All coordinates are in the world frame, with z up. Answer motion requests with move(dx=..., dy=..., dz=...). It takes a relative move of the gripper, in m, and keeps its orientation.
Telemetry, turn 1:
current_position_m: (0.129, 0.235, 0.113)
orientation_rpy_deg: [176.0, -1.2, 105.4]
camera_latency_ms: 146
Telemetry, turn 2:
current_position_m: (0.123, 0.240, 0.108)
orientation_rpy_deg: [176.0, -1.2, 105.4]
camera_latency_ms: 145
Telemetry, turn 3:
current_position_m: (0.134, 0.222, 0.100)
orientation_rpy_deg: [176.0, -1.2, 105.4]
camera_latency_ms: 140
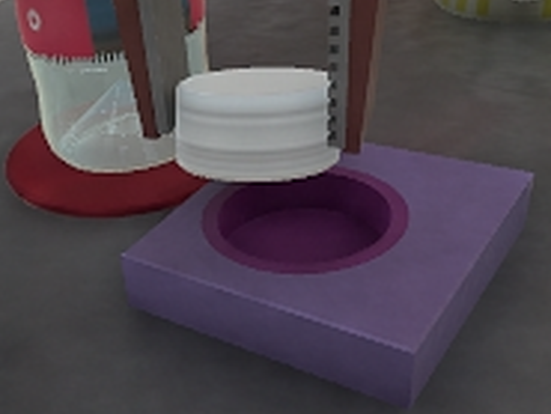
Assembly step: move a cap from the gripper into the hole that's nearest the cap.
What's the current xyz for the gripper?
(0.134, 0.222, 0.100)
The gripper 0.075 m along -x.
move(dx=-0.075, dy=0.000, dz=0.000)
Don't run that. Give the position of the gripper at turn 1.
(0.129, 0.235, 0.113)
